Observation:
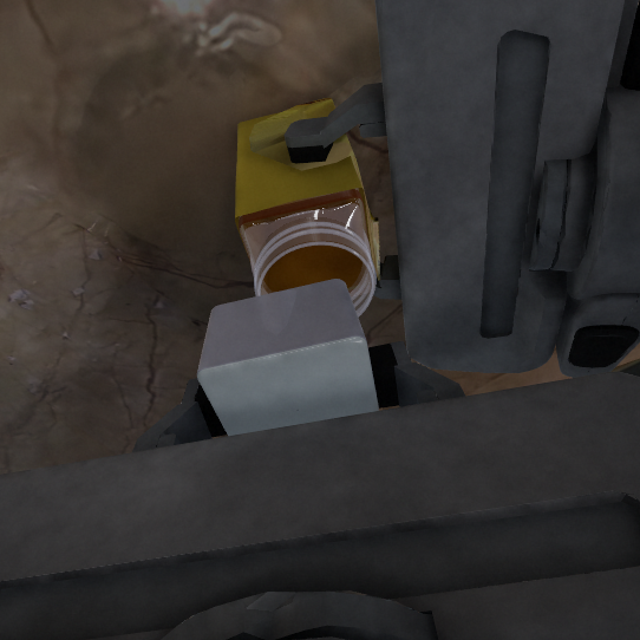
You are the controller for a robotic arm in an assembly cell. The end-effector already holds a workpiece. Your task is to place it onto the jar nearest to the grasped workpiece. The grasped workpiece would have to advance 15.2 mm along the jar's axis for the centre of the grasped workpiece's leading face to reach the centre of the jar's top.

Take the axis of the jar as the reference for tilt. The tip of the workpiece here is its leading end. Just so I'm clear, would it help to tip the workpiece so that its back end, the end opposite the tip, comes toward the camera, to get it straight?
No
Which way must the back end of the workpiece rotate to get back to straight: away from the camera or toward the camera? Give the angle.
Away from the camera, 3°
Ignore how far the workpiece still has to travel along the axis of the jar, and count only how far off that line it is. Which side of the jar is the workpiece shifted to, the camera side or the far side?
The far side, 11 mm.
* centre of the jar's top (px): [316, 292]
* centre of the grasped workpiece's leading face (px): [291, 341]
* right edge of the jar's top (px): [375, 285]
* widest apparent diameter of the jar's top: 119 px
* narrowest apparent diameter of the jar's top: 91 px
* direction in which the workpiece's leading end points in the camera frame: [-0.07, -0.64, 0.76]
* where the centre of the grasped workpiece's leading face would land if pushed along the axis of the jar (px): [288, 316]
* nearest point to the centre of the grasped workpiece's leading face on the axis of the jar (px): [320, 318]
